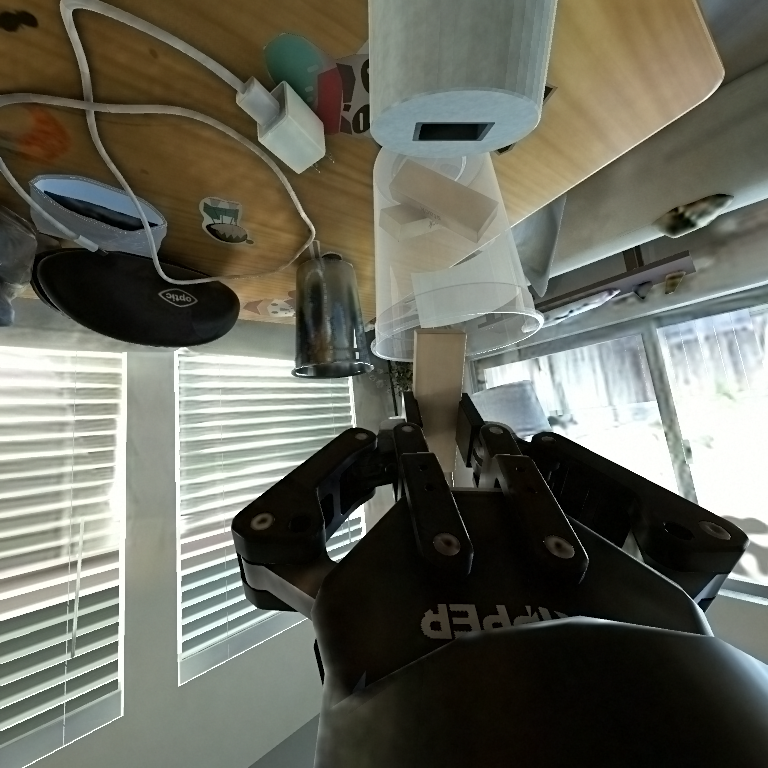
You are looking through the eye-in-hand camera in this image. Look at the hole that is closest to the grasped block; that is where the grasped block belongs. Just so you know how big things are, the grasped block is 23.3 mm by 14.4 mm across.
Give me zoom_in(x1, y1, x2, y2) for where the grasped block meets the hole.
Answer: zoom_in(200, 40, 670, 510)
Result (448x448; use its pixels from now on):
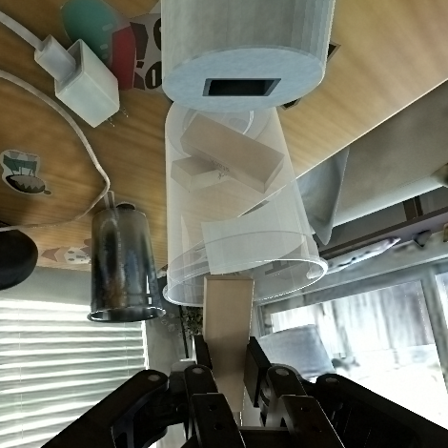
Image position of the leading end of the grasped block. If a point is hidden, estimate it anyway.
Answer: (228, 277)
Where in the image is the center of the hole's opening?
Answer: (239, 88)
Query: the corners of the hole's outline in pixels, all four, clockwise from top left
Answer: (211, 80), (274, 79), (264, 95), (207, 95)
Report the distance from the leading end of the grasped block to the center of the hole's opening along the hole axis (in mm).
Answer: 78
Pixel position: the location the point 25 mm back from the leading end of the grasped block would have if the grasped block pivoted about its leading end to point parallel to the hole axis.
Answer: (225, 323)
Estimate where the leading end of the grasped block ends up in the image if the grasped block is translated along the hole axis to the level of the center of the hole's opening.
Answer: (240, 91)
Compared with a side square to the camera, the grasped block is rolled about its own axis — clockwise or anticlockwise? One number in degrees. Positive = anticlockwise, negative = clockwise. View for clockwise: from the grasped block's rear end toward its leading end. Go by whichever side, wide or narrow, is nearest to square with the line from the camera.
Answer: -10
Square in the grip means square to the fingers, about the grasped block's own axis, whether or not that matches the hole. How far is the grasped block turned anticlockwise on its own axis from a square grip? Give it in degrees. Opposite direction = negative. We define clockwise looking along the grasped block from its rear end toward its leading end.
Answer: 0
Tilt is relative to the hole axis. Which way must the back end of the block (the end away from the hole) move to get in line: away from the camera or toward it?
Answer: Away from the camera
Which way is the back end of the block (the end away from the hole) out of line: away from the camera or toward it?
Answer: Toward it
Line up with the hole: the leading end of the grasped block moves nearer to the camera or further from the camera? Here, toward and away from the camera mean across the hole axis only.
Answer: nearer
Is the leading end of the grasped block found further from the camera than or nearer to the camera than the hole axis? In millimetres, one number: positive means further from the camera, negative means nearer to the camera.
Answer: 4
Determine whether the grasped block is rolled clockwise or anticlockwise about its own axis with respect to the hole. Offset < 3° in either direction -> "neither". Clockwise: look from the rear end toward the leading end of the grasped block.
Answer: neither
